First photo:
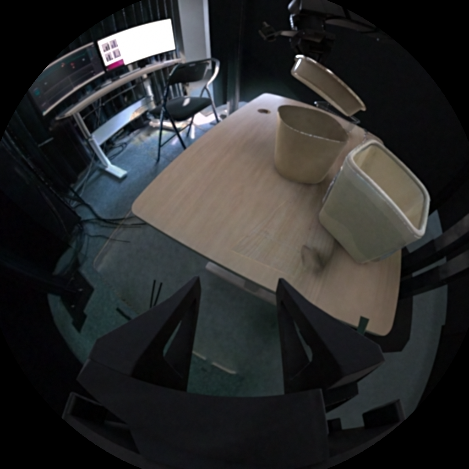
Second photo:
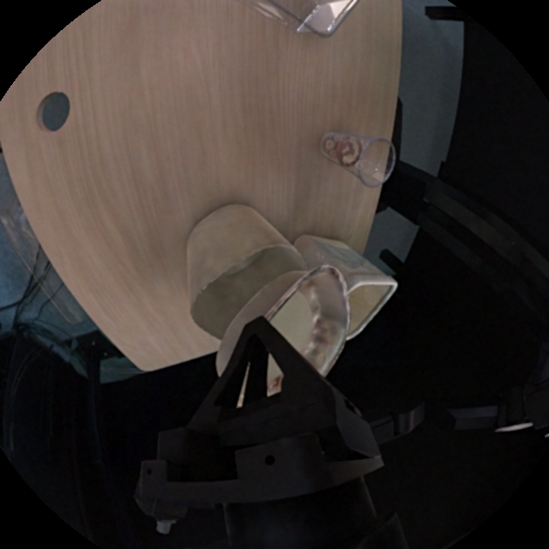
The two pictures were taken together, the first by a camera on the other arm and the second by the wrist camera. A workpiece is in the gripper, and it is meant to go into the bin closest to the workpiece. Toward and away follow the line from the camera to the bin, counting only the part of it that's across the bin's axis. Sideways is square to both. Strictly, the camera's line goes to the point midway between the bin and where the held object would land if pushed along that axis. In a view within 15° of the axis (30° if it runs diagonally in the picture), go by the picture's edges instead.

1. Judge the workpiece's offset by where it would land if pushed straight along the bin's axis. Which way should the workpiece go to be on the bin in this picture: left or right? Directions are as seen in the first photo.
right
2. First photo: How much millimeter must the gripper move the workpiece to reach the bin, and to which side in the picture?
4 mm to the right
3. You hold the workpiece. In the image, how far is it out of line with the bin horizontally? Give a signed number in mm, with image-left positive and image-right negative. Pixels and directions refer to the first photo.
+4 mm
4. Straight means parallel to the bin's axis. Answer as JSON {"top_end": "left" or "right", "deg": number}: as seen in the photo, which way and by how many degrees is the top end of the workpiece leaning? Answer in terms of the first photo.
{"top_end": "right", "deg": 21}
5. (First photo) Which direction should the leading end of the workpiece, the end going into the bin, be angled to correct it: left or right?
right
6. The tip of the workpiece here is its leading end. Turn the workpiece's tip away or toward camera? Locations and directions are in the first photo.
away
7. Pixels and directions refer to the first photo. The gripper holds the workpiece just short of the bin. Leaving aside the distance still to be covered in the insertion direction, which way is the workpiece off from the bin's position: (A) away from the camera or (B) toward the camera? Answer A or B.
A
